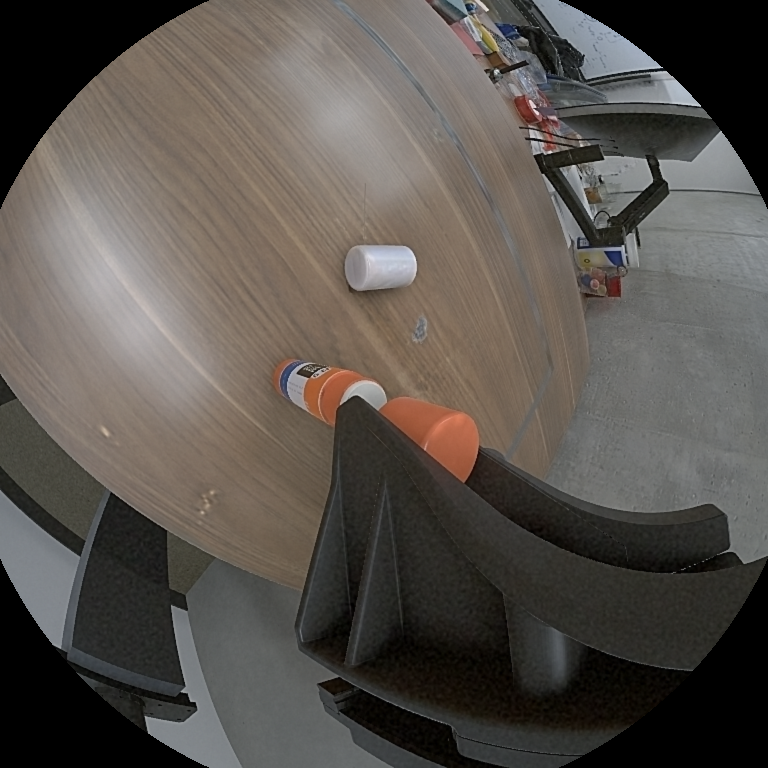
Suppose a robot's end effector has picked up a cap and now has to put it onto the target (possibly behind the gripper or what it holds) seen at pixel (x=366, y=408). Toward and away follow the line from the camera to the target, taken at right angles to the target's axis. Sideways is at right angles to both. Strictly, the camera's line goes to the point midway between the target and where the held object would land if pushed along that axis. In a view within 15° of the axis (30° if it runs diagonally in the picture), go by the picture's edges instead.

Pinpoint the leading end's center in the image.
[398, 436]
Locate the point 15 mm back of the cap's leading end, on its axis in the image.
[430, 449]
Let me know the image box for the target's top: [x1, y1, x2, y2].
[342, 381, 388, 434]
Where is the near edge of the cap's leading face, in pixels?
[369, 424]
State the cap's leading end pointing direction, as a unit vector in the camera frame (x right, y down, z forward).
[-0.59, -0.15, 0.79]
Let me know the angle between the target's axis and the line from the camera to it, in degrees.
36°
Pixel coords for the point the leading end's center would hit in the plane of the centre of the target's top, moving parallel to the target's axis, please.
[358, 417]
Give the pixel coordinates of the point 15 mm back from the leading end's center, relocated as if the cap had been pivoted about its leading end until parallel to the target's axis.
[430, 449]
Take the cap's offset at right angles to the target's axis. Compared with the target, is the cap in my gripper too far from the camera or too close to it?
It's too close to the camera.
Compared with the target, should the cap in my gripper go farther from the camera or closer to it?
It should go farther from the camera.
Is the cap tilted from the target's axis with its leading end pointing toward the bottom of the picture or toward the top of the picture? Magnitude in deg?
0°
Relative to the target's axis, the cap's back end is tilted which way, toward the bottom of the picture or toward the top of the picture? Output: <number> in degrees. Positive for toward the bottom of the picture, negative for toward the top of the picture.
0
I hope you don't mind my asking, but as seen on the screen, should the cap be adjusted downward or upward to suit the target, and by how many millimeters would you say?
Upward, 5.0 mm
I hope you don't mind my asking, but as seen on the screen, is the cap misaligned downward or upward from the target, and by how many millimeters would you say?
Downward, 5.0 mm
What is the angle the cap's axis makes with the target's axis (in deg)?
0°
